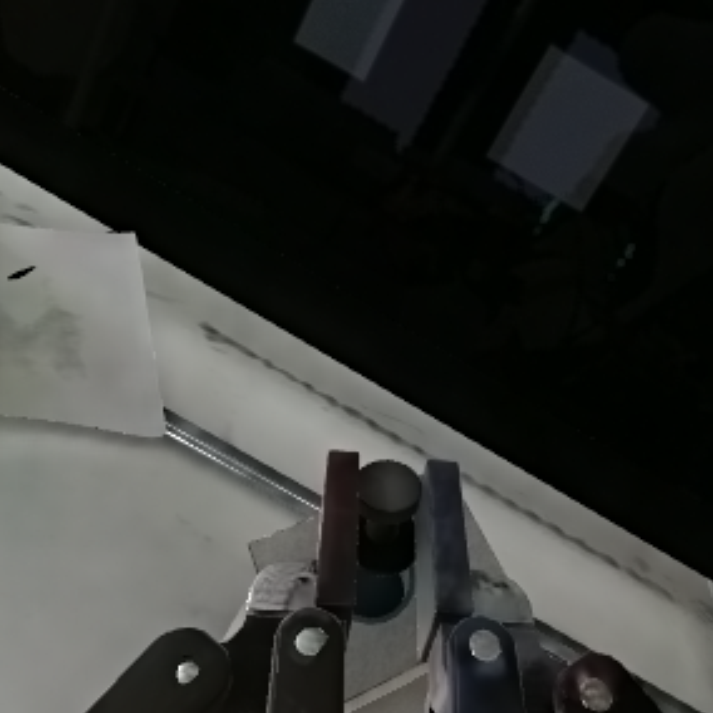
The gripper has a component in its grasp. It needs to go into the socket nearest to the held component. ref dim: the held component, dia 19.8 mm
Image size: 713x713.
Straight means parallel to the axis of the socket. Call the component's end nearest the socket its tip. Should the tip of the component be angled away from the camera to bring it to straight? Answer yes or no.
yes

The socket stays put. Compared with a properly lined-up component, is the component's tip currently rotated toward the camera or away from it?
The tip is rotated 17° toward the camera.

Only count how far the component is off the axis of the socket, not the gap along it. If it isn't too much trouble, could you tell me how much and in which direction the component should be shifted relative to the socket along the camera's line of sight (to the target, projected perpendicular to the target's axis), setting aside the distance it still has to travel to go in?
3 mm toward the camera

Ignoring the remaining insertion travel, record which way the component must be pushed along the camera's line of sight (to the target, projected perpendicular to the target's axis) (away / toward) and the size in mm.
Toward, 3 mm

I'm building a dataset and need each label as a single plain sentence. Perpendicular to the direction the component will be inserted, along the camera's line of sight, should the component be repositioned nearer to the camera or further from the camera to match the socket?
It should be repositioned nearer to the camera.
